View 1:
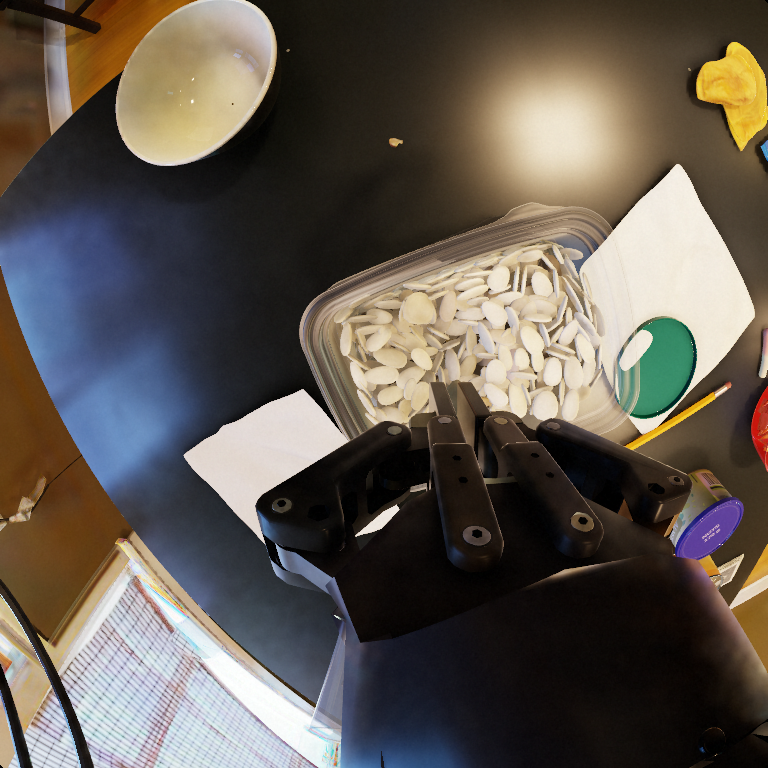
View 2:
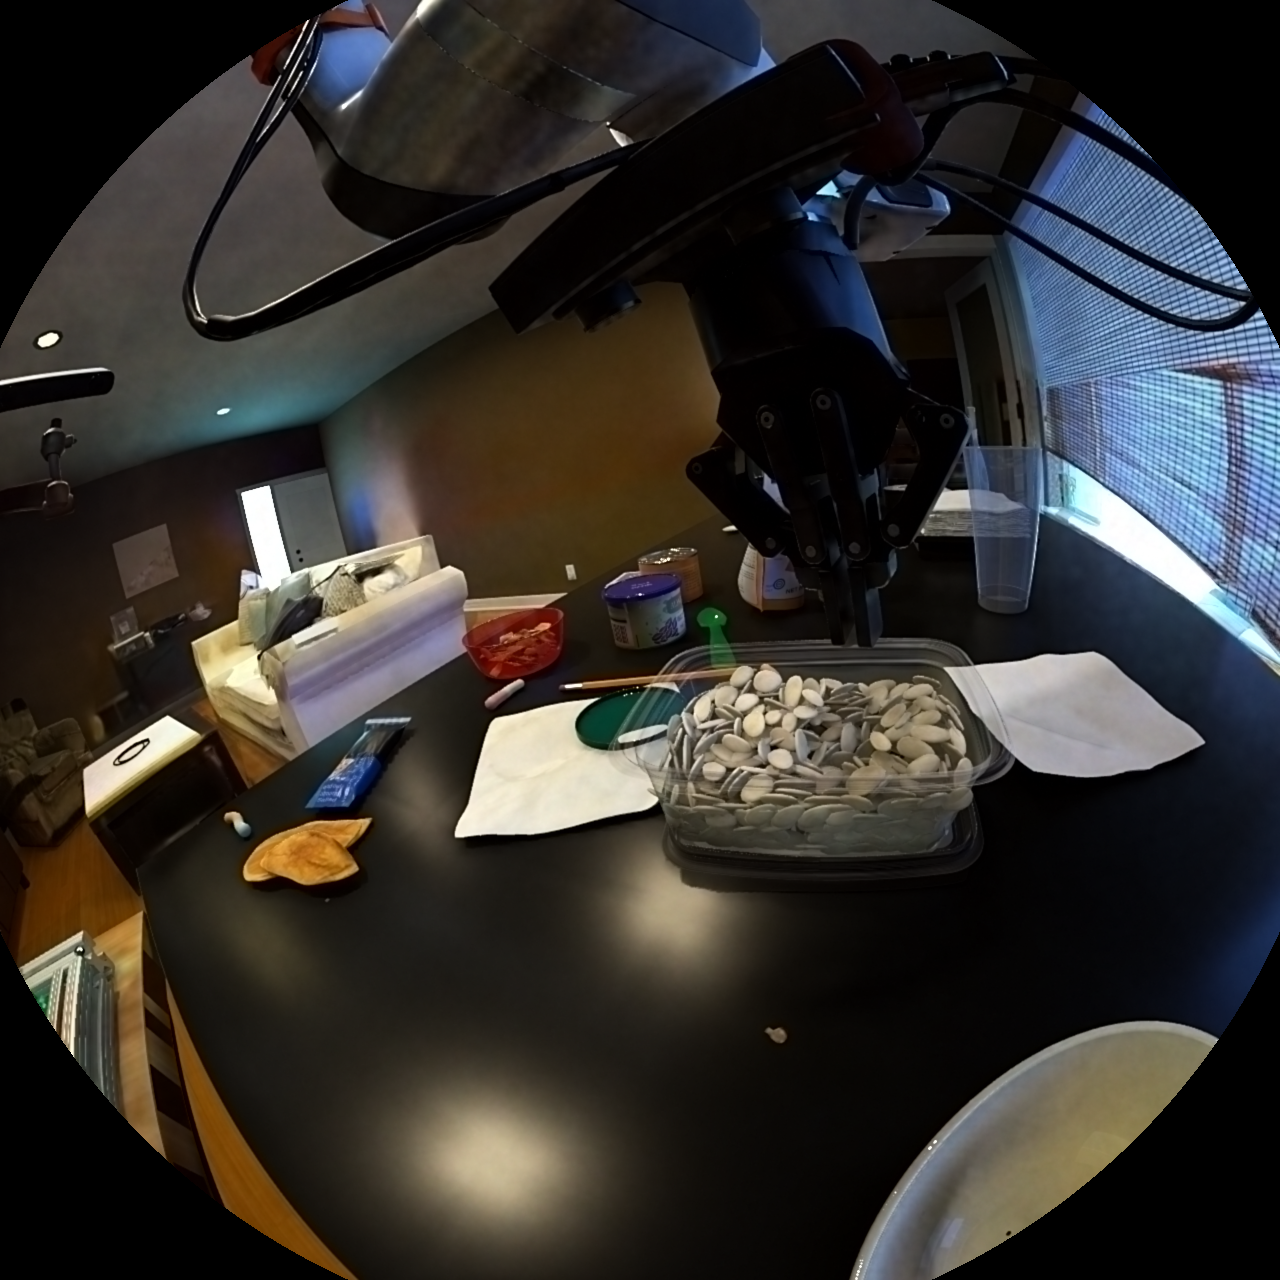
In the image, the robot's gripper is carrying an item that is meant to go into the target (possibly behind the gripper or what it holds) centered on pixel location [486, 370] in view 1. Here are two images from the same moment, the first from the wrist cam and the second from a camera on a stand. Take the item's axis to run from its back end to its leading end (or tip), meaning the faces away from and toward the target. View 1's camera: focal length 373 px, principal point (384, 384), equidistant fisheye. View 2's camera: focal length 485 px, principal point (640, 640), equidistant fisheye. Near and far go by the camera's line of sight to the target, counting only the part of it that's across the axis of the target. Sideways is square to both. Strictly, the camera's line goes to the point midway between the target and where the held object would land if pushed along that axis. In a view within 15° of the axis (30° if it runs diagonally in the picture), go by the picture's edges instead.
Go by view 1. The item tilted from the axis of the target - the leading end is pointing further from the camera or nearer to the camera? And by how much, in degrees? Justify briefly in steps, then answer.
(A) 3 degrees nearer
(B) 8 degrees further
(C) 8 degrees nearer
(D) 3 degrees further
Leading end at (453, 400)
10 mm back along its center line: (459, 406)
If it were straight, that would be at (454, 410)
The difference has a component of 2.7 px nearer to the camera
At about 1.96 px/mm, that's 2.7 / 1.96 = 1.4 mm
Its back end leans asin(1.4 / 10) = 8° that way, so its leading end points further from the camera
=> B
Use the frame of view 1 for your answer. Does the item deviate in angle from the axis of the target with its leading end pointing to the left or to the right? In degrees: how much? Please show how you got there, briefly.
Leading end at (453, 400)
10 mm back along its center line: (459, 406)
If it were straight, that would be at (454, 410)
The difference has a component of 5.3 px to the right
At about 2.24 px/mm, that's 5.3 / 2.24 = 2.4 mm
Its back end leans asin(2.4 / 10) = 14° that way, so its leading end points to the left
=> left, 14 degrees
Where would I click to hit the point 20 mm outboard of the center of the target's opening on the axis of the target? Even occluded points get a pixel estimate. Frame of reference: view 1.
(492, 385)
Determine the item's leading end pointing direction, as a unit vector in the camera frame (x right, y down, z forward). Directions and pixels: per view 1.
[-0.09, -0.22, 0.97]
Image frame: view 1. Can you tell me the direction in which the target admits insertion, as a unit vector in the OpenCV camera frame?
[0.09, -0.42, 0.90]
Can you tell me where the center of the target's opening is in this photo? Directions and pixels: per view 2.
(814, 693)
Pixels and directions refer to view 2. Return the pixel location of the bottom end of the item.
(854, 637)
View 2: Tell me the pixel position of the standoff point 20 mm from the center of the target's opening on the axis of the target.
(813, 657)
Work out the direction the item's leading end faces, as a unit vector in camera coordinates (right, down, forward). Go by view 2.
[0.44, 0.83, 0.34]
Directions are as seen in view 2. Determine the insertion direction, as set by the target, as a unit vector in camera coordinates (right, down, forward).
[0.18, 0.92, 0.34]
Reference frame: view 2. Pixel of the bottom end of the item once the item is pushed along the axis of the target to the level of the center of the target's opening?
(854, 697)
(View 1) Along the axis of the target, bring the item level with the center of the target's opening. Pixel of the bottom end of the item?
(448, 373)
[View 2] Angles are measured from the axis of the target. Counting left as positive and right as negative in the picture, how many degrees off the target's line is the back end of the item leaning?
14°
